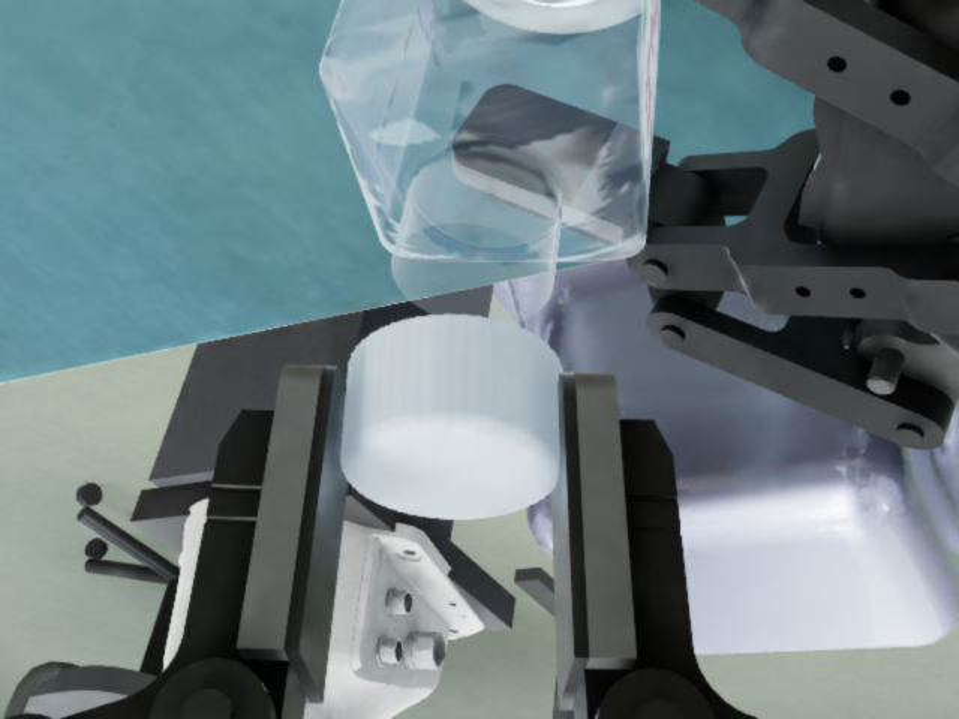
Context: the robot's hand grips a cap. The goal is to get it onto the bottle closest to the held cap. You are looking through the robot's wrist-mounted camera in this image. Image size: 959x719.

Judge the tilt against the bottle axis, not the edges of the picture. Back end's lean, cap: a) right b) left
a
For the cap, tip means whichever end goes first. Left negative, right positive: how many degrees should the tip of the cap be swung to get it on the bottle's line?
7°
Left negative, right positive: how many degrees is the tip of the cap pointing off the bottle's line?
-7°
